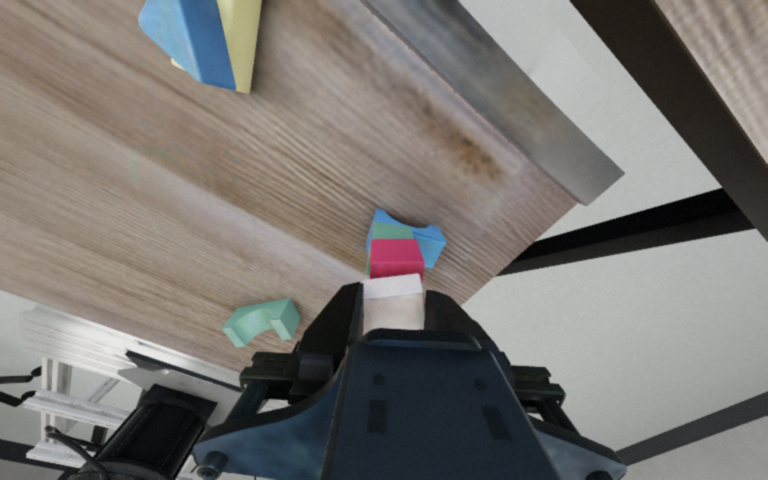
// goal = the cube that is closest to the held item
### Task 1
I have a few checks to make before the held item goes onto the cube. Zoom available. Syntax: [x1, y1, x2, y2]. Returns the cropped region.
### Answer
[340, 220, 440, 320]
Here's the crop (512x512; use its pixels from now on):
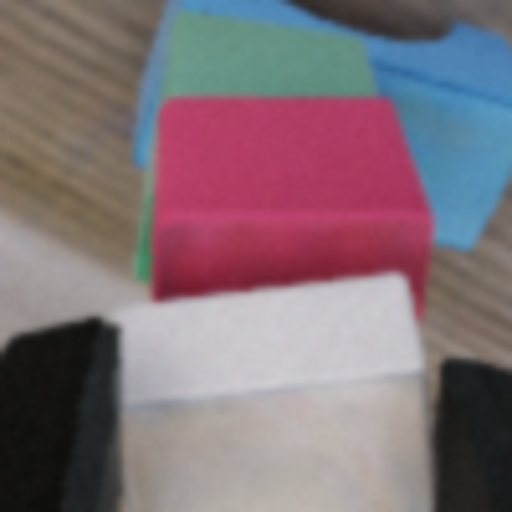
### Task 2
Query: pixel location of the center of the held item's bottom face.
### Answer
(275, 391)
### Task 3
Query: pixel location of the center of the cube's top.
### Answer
(286, 335)
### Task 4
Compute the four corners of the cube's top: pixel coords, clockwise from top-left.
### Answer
(149, 215), (437, 220), (408, 442), (150, 439)
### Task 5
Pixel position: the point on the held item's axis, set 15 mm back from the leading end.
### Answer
(280, 501)
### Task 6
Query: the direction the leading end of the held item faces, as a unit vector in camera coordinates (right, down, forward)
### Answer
[0.00, -0.49, 0.87]
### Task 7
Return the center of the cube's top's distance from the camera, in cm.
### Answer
12.8 cm
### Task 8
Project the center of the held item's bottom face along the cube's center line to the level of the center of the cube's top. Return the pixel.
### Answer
(273, 368)
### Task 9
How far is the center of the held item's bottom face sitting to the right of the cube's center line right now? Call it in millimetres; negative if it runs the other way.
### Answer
-1.7
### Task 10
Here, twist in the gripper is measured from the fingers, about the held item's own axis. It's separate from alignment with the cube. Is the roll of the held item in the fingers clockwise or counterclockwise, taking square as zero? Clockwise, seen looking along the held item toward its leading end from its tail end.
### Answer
counterclockwise
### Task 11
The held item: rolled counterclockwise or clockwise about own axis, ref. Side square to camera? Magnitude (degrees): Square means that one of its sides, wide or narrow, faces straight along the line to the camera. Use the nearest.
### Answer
counterclockwise, 6°
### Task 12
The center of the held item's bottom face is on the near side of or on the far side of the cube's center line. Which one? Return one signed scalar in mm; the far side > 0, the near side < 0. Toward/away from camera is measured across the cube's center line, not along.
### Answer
4.5
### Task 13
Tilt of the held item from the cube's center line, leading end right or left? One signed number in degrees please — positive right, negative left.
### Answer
1
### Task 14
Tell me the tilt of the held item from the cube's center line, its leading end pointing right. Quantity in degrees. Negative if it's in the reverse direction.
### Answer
1
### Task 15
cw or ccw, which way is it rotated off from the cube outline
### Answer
ccw
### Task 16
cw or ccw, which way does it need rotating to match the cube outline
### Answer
cw
